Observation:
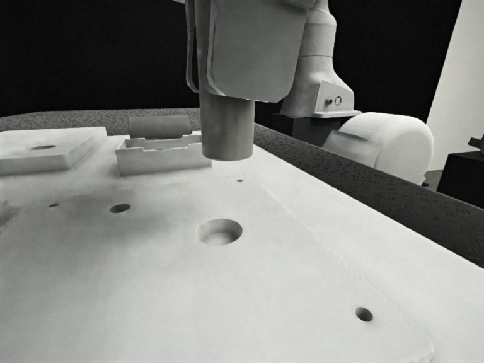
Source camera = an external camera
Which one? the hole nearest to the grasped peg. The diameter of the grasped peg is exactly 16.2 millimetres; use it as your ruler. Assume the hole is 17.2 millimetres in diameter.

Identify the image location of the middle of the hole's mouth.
(218, 230)
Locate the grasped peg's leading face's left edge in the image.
(202, 154)
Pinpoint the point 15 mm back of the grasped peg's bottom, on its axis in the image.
(227, 105)
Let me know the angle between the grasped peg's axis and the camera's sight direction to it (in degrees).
75°
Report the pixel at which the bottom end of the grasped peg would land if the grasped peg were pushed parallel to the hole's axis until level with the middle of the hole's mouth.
(229, 231)
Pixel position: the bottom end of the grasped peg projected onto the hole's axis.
(215, 153)
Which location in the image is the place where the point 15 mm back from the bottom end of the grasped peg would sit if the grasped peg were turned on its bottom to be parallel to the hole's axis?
(226, 105)
